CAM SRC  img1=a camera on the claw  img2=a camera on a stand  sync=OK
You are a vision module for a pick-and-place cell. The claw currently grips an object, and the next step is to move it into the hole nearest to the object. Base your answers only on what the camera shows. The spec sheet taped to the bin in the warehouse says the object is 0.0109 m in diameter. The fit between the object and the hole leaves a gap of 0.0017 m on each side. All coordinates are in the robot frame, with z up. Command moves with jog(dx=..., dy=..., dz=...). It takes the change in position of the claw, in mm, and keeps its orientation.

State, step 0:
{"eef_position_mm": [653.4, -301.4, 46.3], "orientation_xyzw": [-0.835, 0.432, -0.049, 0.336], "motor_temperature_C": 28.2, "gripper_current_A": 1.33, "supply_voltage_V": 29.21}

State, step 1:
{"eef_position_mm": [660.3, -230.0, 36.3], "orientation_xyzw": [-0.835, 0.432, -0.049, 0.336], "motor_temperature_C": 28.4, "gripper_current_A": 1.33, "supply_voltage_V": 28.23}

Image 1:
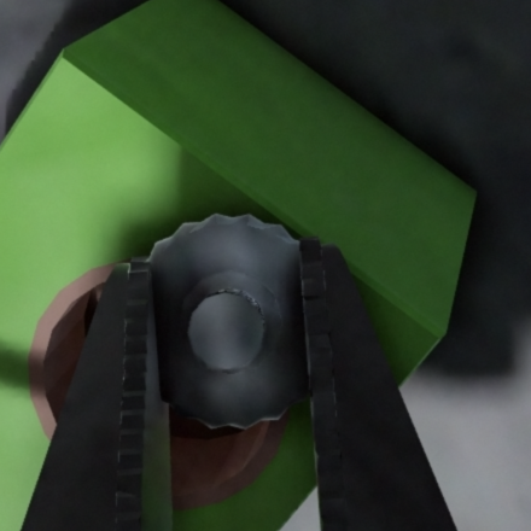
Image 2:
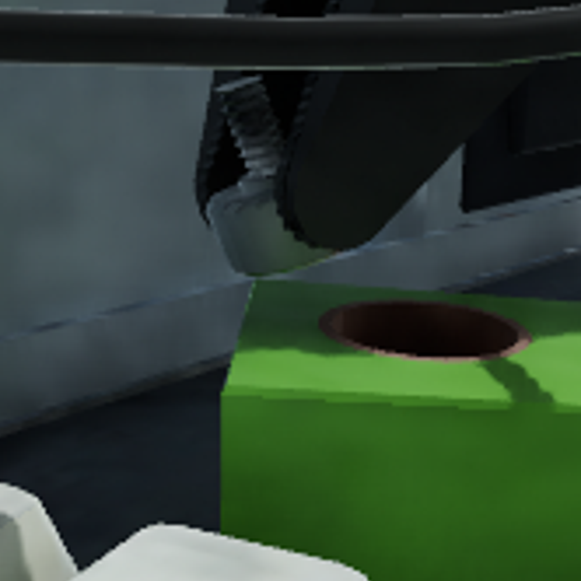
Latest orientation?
[-0.835, 0.432, -0.049, 0.336]
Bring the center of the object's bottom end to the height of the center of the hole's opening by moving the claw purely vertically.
jog(dx=0.0, dy=0.0, dz=-5.3)
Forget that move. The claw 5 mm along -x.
jog(dx=-5.0, dy=0.0, dz=0.0)
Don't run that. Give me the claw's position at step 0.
[653.4, -301.4, 46.3]
